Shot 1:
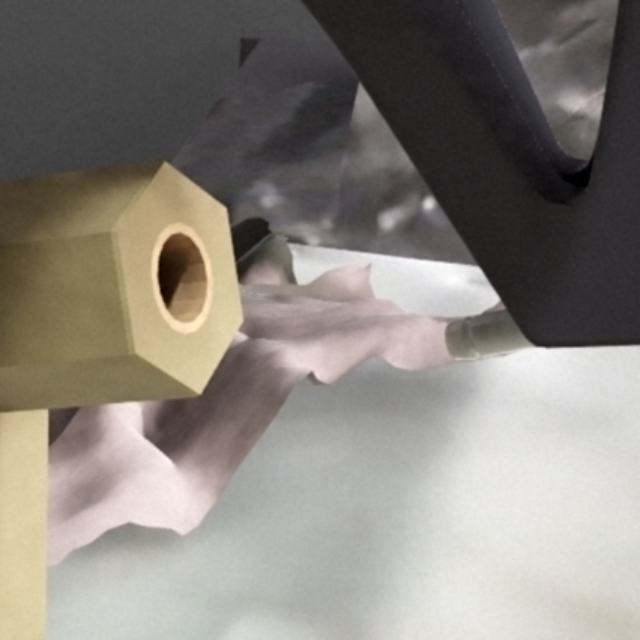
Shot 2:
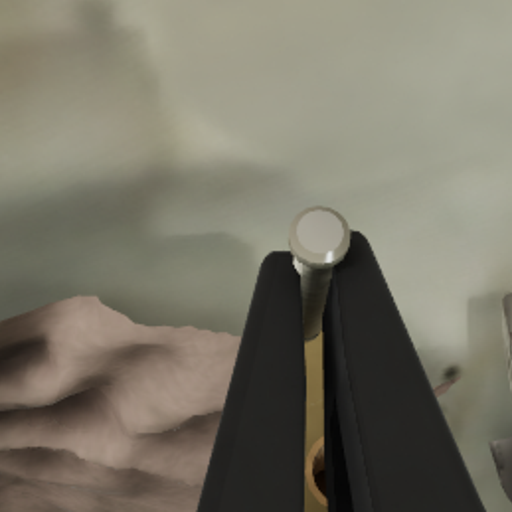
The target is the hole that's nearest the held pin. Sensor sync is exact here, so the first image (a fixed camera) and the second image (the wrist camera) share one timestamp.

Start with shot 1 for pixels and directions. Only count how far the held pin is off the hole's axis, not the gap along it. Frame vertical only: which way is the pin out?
Toward the bottom
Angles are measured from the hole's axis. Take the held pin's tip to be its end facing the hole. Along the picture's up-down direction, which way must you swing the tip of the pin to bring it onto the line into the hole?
Upward
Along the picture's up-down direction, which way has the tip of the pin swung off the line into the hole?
Downward
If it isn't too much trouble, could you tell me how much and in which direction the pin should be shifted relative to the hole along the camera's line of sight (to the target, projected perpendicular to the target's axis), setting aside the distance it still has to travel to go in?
9.2 mm toward the camera
